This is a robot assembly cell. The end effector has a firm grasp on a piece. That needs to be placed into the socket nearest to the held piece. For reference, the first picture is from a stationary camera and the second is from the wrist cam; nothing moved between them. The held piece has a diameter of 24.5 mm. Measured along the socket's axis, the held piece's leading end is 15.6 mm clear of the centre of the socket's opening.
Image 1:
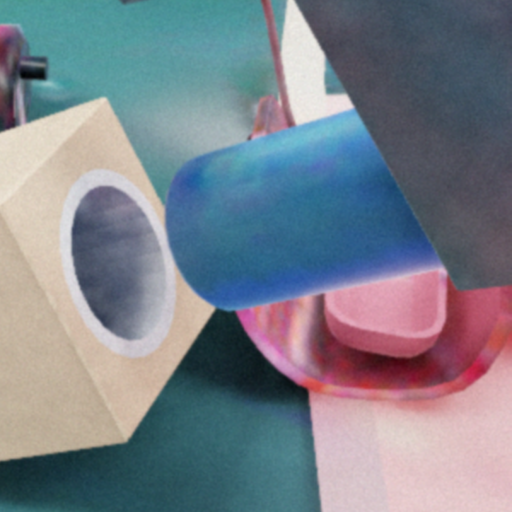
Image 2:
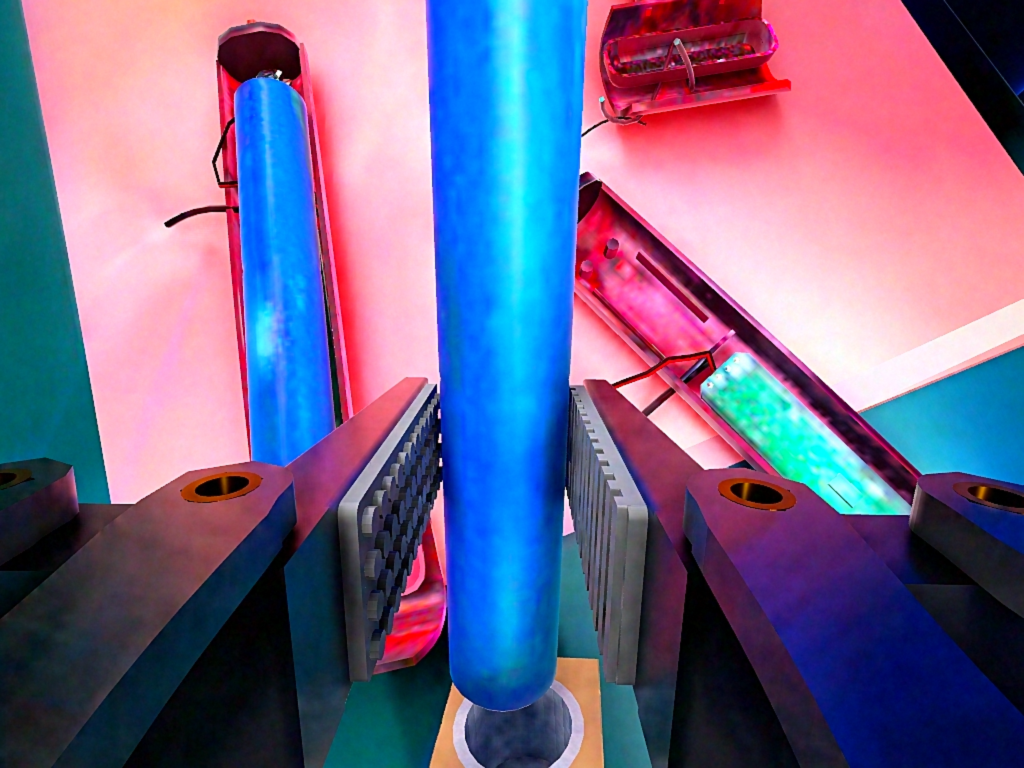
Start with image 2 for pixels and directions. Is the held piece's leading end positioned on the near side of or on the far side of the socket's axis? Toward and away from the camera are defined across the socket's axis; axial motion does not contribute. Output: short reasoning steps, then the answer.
Image 2: leading end at (503, 668), socket at (518, 723)
Image 1: leading end at (207, 235), socket at (120, 261)
Let g be the gap along the axis, d the offset away from image 2's camera, and s the offset to the right in image 2
s ≈ -2.4 mm
In image 2 it looks 10.8 mm out along the axis: 0.66 g + 0.75 d + 0.01 s = 10.8
In image 1 it looks -0.7 mm across the axis (down is positive): 0.83 d + 0.56 s = -0.7
Solving: g = 15.5 mm, d = 0.8 mm
=> Far side
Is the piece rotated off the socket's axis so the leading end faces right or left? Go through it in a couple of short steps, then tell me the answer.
Leading end at (503, 668)
50 mm back along its center line: (504, 476)
If it were straight, that would be at (485, 471)
The difference has a component of 18.0 px right
At about 4.92 px/mm, that's 18.0 / 4.92 = 3.7 mm
Its back end leans asin(3.7 / 50) = 4° that way, so its leading end points left
=> Left
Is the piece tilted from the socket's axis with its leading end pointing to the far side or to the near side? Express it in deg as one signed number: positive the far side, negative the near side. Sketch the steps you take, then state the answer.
Leading end at (503, 668)
50 mm back along its center line: (504, 476)
If it were straight, that would be at (485, 471)
The difference has a component of 5.3 px to the near side
At about 2.13 px/mm, that's 5.3 / 2.13 = 2.5 mm
Its back end leans asin(2.5 / 50) = 3° that way, so its leading end points to the far side
=> 3
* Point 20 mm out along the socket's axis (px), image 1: (225, 235)
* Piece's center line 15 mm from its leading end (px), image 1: (287, 214)
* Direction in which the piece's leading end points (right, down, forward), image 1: [-0.67, 0.25, 0.69]
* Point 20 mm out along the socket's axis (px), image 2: (512, 654)
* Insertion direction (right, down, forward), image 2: [0.07, 0.96, 0.27]
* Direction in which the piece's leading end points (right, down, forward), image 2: [-0.01, 0.95, 0.31]
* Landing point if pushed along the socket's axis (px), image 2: (507, 721)
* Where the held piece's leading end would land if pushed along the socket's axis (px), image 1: (127, 255)
